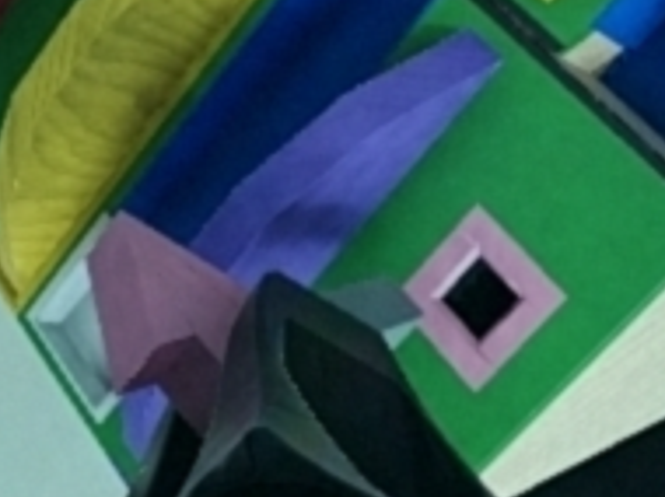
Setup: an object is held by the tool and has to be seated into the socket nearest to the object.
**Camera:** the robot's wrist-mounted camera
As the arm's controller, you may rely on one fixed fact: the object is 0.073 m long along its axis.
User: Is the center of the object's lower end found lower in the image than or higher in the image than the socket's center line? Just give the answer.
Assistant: Lower
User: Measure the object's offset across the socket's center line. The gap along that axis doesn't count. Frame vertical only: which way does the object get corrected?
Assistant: Toward the top
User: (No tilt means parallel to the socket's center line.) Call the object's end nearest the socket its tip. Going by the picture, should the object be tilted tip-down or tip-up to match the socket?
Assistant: tip-down
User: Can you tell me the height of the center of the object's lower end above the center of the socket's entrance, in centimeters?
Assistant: 1.4 cm
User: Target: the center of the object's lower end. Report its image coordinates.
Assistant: (396, 311)
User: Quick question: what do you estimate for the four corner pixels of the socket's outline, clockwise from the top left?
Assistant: (477, 248), (522, 297), (475, 346), (432, 297)
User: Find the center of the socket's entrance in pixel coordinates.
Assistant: (476, 297)
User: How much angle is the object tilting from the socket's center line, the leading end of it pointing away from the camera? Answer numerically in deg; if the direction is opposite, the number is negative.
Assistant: 6
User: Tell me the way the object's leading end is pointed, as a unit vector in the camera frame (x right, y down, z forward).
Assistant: [0.51, -0.11, 0.86]
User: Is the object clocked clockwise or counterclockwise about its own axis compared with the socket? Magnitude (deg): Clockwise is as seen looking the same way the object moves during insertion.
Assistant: Clockwise, 2°
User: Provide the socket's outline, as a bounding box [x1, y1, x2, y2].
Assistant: [432, 248, 522, 346]
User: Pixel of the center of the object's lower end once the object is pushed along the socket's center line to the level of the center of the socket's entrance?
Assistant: (433, 314)
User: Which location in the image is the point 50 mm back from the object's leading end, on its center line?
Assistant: (249, 363)
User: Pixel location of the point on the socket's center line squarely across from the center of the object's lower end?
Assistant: (441, 293)
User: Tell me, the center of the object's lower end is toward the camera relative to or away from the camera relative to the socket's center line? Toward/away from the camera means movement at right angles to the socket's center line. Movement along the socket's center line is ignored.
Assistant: Away
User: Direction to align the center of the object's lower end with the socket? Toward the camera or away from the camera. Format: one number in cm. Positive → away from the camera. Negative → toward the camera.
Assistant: -0.8
